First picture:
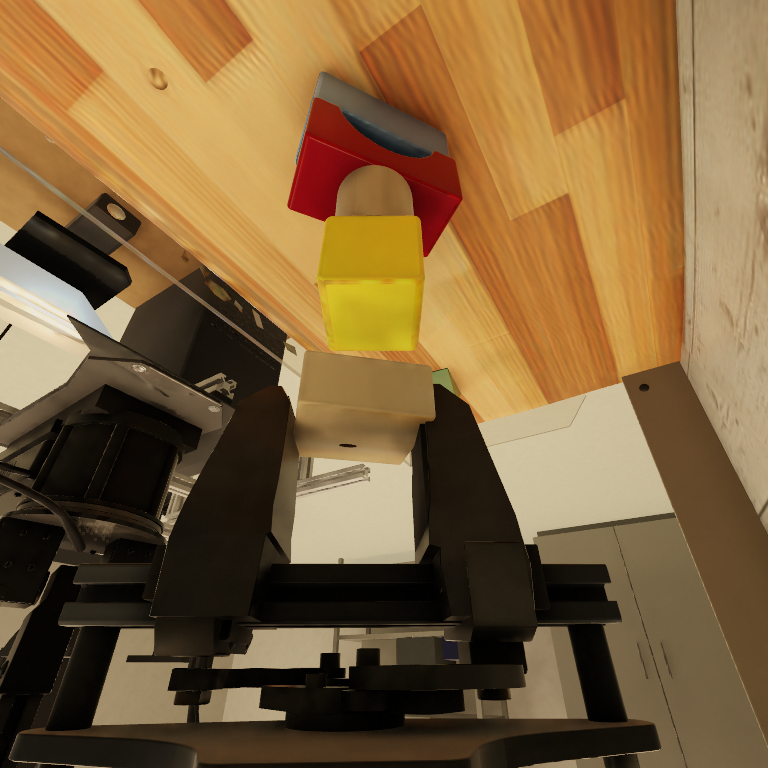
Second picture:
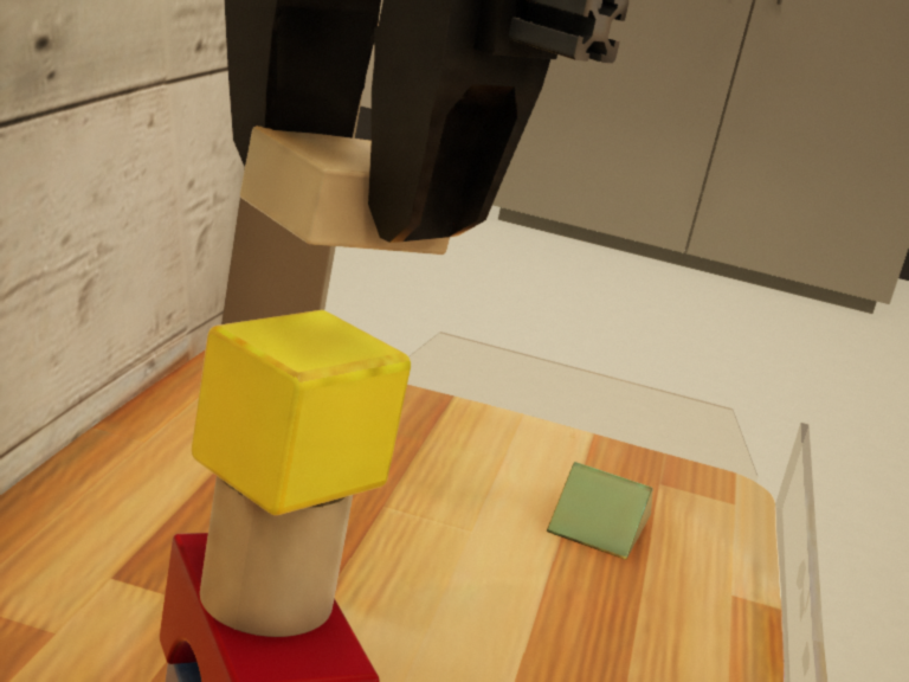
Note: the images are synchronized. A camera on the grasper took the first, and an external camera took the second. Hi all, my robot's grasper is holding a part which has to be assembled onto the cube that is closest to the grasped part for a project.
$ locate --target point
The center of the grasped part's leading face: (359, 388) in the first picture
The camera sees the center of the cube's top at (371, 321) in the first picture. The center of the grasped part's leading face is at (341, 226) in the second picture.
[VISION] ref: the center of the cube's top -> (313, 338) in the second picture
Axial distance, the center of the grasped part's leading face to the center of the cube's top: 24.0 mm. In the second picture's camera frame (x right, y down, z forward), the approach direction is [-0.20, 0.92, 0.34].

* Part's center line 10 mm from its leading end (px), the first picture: (358, 424)
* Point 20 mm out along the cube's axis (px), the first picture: (370, 377)
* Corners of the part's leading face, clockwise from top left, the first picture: (304, 348), (432, 364), (399, 419), (297, 409)
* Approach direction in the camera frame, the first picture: [0.01, -0.82, 0.58]
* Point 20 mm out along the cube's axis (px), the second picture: (329, 241)
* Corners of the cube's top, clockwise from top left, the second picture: (209, 320), (325, 305), (415, 356), (299, 376)
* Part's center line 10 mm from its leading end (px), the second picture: (352, 175)
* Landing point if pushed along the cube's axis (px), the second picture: (320, 344)
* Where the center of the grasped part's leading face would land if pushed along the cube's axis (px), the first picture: (362, 320)
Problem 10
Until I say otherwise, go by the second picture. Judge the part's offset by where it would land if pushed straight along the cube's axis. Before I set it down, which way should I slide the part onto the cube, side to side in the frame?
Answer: Left
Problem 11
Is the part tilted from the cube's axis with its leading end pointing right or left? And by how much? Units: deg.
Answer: Left, 2°
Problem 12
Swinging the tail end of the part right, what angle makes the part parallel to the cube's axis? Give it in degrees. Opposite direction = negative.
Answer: -2
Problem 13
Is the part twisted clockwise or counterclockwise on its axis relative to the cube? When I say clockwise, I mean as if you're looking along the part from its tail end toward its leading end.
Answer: Clockwise
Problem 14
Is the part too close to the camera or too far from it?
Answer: Too close
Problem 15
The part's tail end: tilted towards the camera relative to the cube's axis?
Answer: No
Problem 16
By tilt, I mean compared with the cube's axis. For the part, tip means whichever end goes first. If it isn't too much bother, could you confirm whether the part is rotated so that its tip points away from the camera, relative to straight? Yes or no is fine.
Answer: No
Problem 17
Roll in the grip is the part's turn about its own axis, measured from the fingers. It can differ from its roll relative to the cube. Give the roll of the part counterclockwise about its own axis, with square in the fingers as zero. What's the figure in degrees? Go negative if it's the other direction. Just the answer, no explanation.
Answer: -11
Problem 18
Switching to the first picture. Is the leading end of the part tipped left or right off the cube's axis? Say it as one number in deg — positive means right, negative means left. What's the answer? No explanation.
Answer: -1
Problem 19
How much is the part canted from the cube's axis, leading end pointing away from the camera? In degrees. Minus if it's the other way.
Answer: -4
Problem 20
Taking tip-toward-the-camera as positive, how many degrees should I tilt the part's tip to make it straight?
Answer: -4 degrees
